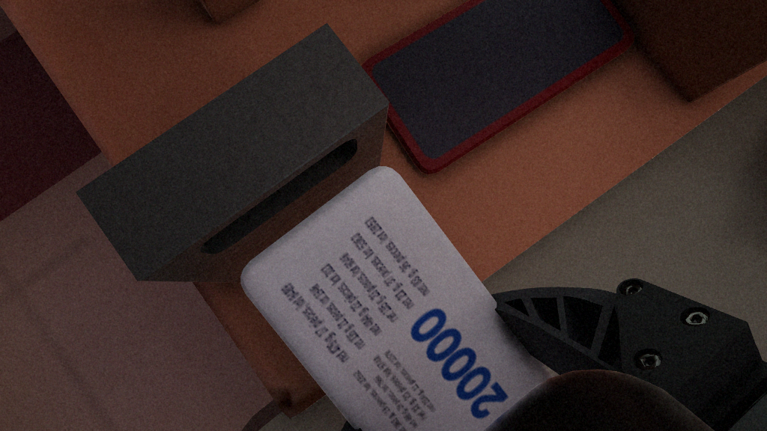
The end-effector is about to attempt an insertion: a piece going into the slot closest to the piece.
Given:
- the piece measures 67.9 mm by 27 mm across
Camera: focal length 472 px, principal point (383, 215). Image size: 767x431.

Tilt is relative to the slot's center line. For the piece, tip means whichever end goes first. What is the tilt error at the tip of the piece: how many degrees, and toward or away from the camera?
9.1° toward the camera

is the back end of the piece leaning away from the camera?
yes

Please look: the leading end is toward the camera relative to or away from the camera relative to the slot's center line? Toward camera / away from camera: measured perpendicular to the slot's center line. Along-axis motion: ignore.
toward

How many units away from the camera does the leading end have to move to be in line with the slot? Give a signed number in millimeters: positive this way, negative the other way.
6.7

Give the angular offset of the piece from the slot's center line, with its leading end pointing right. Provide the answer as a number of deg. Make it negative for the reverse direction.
-1.3

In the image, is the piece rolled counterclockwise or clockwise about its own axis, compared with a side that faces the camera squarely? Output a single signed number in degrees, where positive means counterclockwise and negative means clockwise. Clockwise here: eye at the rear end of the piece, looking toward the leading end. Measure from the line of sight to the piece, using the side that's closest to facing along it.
-0.6

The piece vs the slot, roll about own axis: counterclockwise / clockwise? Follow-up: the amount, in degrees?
clockwise, 0.5°

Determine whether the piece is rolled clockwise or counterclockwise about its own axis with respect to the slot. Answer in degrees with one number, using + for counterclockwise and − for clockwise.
-0.5
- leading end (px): (310, 215)
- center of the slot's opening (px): (283, 197)
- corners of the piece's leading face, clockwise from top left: (237, 270), (380, 161), (373, 168), (245, 265)
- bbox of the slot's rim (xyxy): [201, 138, 357, 253]
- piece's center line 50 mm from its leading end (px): (394, 322)
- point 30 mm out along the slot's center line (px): (331, 261)
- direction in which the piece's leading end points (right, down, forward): [-0.61, -0.79, -0.07]
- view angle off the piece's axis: 88.6°
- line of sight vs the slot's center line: 76.0°
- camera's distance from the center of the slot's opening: 18.2 cm
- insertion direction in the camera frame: [-0.61, -0.79, 0.09]
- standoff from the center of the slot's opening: 12.7 mm
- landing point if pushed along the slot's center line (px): (290, 187)
